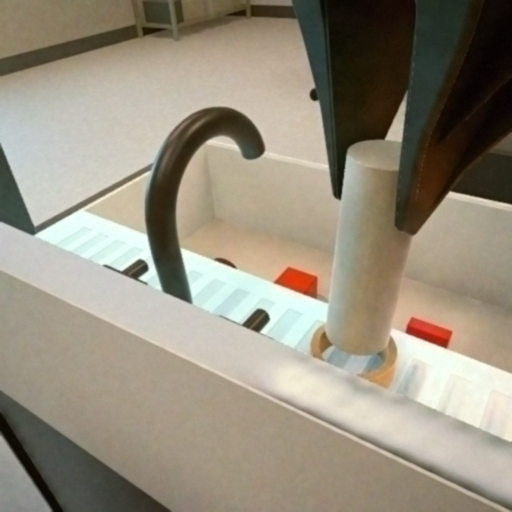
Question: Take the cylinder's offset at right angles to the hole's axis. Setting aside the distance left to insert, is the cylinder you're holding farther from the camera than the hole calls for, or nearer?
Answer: Farther
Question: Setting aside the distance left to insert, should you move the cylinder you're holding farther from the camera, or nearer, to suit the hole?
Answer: Nearer
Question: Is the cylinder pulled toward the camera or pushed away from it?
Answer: pushed
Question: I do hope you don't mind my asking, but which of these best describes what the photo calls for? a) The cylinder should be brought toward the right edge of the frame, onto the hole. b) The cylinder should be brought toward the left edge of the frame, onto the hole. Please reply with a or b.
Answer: b
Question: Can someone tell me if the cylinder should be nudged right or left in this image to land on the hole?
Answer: It should be nudged left.
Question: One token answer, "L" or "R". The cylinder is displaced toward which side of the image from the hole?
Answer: R
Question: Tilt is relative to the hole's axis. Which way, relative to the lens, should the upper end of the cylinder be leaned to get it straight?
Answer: Toward the lens
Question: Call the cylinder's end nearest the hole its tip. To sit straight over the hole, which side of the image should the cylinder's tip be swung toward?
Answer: Right
